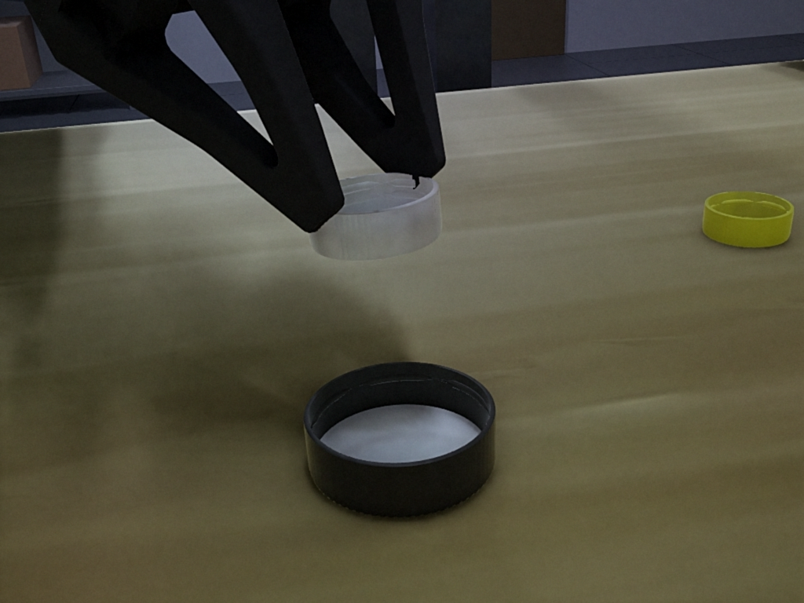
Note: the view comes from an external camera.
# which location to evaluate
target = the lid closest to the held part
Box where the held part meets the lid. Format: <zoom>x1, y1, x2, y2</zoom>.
<zoom>230, 150, 600, 520</zoom>
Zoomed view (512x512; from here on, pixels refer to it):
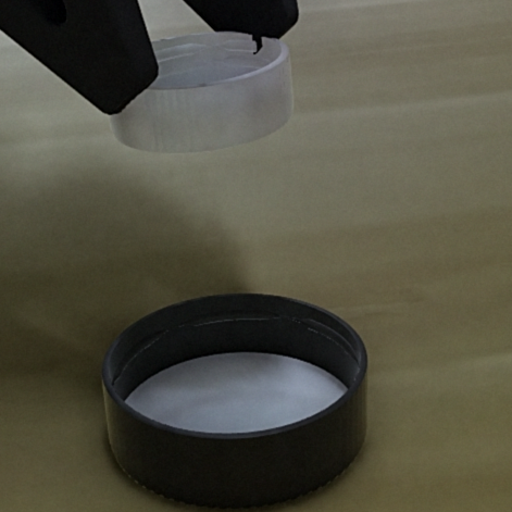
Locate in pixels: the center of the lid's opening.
[234, 358]
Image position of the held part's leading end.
[202, 122]
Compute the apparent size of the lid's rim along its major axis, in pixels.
251 px
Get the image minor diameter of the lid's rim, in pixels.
136 px
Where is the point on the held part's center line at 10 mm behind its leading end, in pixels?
[195, 63]
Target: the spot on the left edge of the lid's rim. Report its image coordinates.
[108, 365]
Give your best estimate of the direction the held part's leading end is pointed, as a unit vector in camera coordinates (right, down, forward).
[0.10, 0.91, 0.40]
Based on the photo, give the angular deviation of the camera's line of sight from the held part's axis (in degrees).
70.9 degrees
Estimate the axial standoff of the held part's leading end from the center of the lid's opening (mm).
34 mm
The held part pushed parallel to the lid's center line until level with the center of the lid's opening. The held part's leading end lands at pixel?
[214, 303]
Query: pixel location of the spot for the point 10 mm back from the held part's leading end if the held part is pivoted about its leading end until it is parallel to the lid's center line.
[199, 64]
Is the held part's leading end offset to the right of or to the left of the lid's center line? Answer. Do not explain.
left
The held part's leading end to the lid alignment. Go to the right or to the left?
right
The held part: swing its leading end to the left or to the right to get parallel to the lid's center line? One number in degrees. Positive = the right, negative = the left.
-3.3
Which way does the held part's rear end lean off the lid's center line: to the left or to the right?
left
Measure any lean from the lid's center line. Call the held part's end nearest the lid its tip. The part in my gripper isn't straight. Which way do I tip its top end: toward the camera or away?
Toward the camera.
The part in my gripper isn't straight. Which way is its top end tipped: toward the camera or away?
Away from the camera.
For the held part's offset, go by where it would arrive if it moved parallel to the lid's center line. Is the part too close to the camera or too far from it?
Too far
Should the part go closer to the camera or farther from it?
Closer
